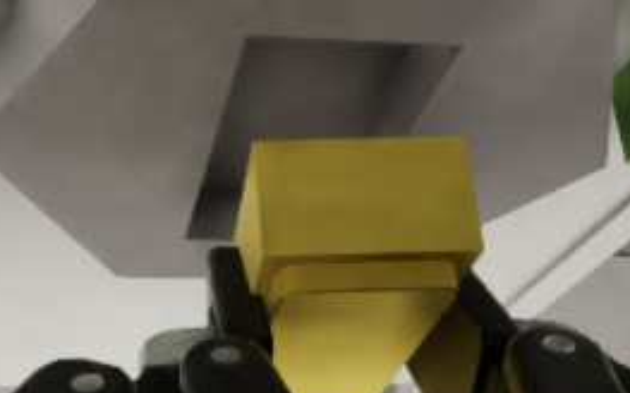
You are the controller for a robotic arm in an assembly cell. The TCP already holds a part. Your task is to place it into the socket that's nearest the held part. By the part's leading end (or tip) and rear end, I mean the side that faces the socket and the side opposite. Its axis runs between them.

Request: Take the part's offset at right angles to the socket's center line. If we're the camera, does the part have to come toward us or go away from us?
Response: away from us
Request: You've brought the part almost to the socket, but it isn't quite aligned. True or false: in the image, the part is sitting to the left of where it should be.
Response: False
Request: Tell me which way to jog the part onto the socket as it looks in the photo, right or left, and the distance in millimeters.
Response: Left, 2.1 millimeters
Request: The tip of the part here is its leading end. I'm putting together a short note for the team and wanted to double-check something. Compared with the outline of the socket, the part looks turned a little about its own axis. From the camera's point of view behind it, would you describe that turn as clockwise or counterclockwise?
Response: Counterclockwise
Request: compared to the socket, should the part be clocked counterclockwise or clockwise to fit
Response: clockwise
